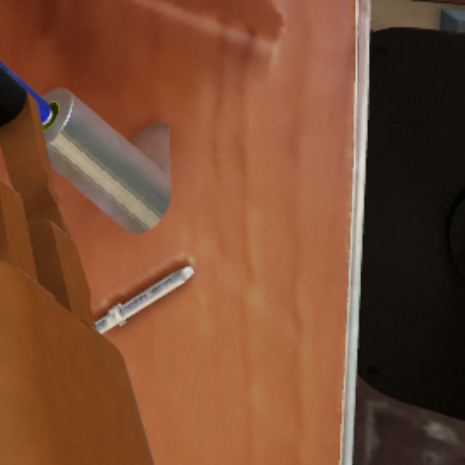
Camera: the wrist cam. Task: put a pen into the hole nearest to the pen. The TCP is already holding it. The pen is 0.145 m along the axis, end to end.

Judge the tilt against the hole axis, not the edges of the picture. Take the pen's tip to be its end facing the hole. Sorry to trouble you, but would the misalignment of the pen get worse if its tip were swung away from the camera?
Yes
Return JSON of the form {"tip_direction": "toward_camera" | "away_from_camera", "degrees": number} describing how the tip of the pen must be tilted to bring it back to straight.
{"tip_direction": "toward_camera", "degrees": 13.8}
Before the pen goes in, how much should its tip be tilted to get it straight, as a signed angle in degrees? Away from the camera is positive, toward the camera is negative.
-13.8°
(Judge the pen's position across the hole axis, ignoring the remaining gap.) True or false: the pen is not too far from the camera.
True
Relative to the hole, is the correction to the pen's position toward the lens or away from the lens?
Away from the lens
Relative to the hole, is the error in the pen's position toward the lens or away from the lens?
Toward the lens
